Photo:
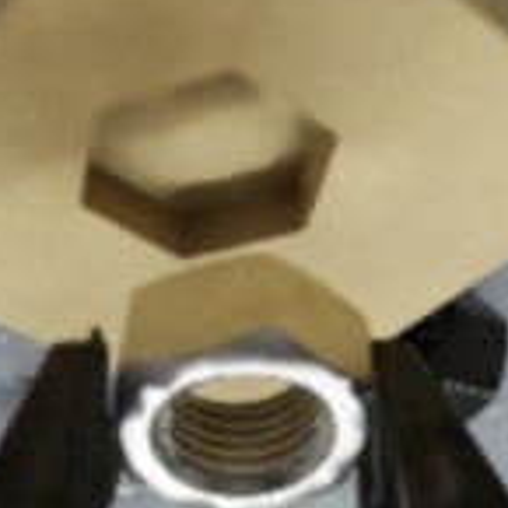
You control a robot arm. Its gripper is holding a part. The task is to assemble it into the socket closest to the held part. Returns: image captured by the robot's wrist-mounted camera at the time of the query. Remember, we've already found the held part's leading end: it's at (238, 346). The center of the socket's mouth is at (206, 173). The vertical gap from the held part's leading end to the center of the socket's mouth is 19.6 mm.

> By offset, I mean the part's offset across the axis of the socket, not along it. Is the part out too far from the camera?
Yes
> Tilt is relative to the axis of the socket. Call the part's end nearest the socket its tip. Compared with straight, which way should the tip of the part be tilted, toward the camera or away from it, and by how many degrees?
Toward the camera, 12°
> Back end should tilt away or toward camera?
away
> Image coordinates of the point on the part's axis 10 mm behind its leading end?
(241, 415)
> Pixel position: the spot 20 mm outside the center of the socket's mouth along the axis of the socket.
(207, 317)
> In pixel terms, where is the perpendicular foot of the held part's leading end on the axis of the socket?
(207, 314)
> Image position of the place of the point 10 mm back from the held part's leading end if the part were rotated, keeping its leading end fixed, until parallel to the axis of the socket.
(241, 429)
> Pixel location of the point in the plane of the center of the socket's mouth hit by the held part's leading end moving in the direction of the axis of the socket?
(233, 207)
